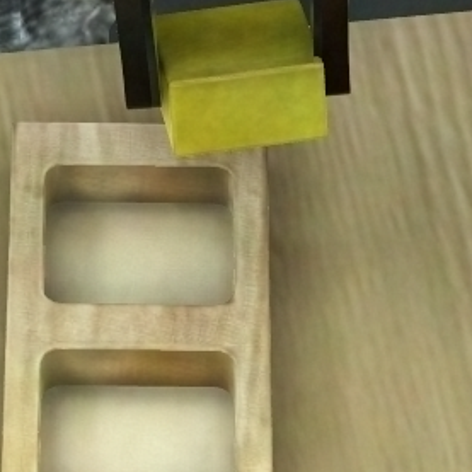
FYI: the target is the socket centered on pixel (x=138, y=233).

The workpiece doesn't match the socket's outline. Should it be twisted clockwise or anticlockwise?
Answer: clockwise
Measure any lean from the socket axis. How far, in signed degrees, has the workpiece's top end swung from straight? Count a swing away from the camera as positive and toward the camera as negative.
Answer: +18°
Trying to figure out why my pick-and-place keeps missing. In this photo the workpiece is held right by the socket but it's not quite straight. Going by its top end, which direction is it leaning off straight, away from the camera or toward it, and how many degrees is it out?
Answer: Away from the camera, 18°
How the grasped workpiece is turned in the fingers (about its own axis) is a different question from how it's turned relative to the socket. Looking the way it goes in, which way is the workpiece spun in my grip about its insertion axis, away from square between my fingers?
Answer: Counterclockwise
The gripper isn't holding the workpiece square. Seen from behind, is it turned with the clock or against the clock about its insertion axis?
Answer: It's turned against the clock.
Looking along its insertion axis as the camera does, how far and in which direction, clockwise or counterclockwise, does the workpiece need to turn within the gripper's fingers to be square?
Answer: It needs to turn 7° clockwise in the fingers.
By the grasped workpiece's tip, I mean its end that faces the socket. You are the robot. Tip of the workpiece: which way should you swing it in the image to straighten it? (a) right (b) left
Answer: b
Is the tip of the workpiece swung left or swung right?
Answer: It's swung right.
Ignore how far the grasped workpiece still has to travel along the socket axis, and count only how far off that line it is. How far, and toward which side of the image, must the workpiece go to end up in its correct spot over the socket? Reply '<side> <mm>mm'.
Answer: left 20.4mm
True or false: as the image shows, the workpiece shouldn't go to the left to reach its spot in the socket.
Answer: False
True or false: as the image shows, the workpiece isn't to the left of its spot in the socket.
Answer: True
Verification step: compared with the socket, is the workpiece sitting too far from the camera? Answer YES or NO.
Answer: YES
